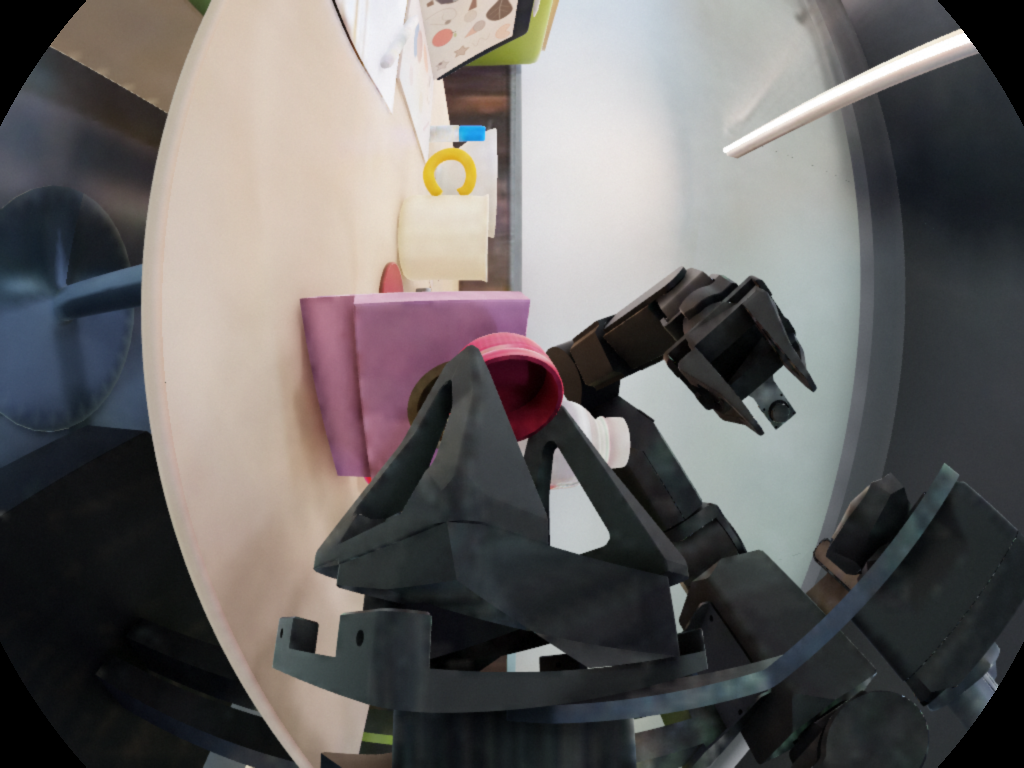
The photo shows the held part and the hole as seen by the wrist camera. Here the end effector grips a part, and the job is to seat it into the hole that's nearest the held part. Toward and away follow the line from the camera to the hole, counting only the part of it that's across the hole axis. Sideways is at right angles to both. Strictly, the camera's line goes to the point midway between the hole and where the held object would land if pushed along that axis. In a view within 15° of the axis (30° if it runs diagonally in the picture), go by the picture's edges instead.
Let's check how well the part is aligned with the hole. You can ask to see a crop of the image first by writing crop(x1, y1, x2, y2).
crop(320, 190, 670, 540)
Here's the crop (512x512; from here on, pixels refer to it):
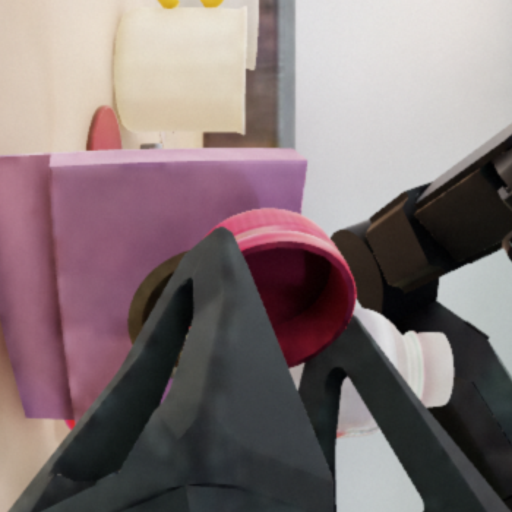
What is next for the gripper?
Swing the part's rear end 9° to the right and 5° toward the viewer, pivoting on its leading end. Shift the part 20.7 mm to the left and 24.1 mm away from the viewer. Then push it straight in.
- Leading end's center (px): (261, 270)
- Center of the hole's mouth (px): (206, 318)
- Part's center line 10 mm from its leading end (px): (268, 293)
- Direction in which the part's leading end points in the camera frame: [-0.21, -0.60, 0.78]
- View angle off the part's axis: 37°
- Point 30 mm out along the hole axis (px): (229, 372)
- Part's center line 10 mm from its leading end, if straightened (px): (272, 288)
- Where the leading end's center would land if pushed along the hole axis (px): (234, 230)
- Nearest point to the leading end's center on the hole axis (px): (227, 367)
